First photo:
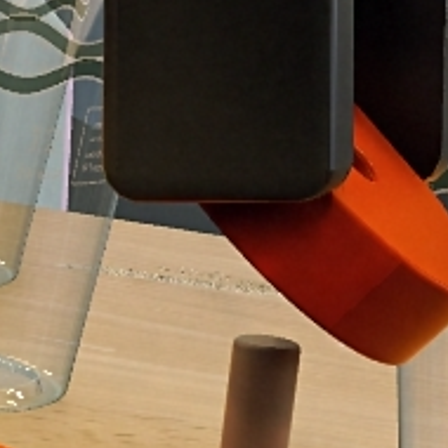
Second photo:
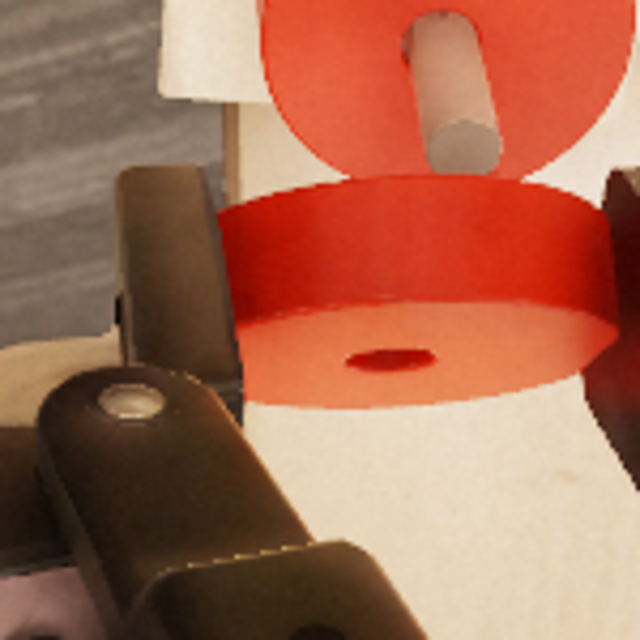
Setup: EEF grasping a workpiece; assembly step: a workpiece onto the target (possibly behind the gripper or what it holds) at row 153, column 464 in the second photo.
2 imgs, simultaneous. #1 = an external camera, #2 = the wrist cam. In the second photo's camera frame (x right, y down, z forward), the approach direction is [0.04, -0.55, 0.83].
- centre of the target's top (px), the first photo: (267, 340)
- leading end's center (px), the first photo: (275, 223)
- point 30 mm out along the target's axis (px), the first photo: (304, 41)
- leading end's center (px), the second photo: (387, 244)
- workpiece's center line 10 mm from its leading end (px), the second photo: (396, 358)
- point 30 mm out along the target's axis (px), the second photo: (505, 350)
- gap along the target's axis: 13 mm
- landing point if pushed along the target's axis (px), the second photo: (377, 165)
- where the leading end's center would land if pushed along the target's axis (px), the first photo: (258, 355)

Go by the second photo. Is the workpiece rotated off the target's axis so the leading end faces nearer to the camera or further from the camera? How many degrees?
39° nearer

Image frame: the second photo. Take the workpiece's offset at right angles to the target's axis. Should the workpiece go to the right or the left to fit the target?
It should go to the right.

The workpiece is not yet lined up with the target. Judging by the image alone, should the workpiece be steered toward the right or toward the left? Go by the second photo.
Toward the right

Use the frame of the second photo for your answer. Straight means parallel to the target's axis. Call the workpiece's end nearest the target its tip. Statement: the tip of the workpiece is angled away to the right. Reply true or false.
true

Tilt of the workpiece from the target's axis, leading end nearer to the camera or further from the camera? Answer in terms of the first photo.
further
